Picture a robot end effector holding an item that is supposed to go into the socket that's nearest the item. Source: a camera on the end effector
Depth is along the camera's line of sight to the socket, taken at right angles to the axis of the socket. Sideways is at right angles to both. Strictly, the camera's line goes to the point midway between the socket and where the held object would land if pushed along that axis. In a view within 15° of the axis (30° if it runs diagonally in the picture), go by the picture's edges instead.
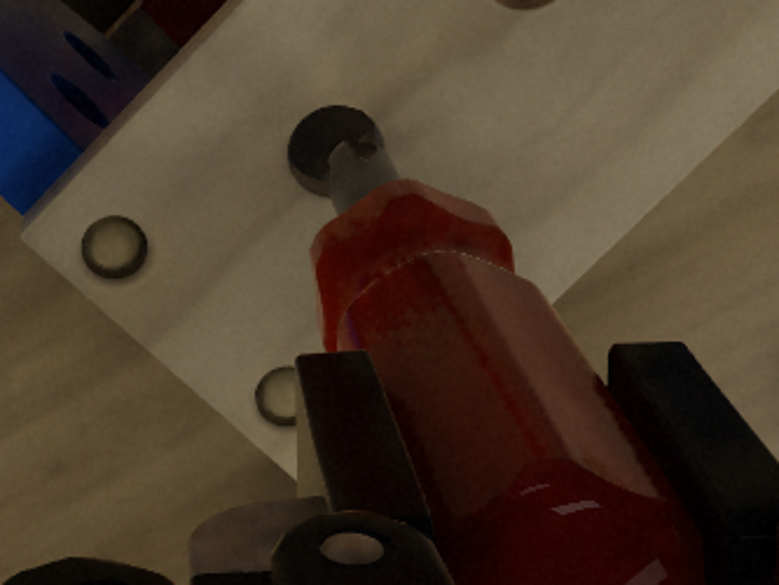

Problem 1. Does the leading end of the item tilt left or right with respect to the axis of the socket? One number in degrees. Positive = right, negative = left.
0.0
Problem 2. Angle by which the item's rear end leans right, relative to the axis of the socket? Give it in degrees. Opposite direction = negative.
0.0
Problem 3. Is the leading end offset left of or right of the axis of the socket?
right
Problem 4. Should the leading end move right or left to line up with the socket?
left
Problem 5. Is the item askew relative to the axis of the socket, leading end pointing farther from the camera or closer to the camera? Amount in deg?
closer, 0.9 degrees
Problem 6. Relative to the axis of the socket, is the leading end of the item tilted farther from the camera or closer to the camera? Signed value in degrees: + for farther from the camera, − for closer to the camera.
-0.9
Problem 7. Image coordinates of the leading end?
x=348, y=153
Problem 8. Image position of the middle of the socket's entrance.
x=336, y=152
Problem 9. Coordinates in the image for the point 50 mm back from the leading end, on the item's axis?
x=402, y=267
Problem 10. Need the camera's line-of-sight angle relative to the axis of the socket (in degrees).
17.3 degrees
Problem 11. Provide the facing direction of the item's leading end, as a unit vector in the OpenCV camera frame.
[0.00, -0.28, 0.96]
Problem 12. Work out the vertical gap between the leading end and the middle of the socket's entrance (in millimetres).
2.0 mm
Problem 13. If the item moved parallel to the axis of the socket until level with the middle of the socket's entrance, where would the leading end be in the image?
x=346, y=149
